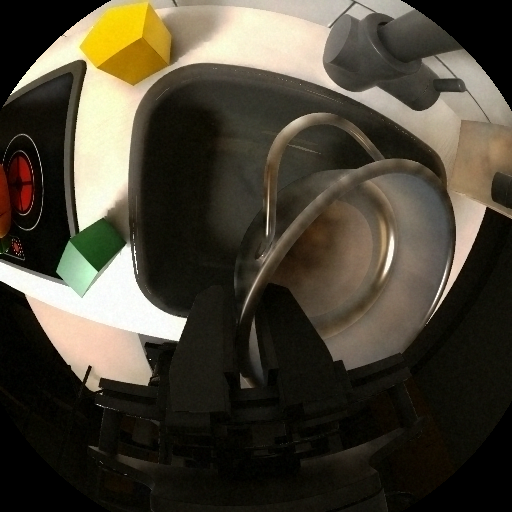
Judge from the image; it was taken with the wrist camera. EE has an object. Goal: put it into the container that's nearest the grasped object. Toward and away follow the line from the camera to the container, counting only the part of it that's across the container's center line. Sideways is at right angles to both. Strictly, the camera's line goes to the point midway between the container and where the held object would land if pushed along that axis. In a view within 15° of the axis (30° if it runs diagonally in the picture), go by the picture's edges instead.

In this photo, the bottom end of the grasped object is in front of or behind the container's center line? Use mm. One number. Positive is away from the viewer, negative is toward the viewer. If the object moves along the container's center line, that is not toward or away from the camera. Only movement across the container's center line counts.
13.8

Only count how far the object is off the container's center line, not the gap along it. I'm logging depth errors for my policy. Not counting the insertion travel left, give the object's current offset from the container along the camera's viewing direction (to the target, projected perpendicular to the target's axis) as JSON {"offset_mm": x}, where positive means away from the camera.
{"offset_mm": 13.8}

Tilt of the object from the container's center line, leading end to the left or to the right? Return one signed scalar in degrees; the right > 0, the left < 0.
-10

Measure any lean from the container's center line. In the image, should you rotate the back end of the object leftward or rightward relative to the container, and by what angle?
Leftward, 10°
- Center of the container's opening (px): (313, 232)
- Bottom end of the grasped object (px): (324, 265)
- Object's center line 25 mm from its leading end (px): (348, 285)
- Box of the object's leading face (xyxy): [246, 184, 380, 326]
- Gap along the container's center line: 15.5 mm
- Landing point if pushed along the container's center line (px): (316, 253)
